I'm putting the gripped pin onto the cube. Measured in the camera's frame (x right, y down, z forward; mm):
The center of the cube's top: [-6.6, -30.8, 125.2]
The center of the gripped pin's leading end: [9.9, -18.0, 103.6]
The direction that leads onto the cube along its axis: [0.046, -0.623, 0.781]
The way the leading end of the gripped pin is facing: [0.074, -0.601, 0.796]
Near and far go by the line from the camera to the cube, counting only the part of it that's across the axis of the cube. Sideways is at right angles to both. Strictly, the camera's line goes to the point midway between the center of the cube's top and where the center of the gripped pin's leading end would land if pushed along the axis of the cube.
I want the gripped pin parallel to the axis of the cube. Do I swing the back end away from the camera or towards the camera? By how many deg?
1° away

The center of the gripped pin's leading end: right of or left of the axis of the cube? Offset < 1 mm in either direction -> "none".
Right

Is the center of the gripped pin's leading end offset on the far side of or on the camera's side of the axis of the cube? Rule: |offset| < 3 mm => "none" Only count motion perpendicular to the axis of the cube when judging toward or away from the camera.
Camera's side

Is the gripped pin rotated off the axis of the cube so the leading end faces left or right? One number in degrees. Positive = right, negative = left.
2
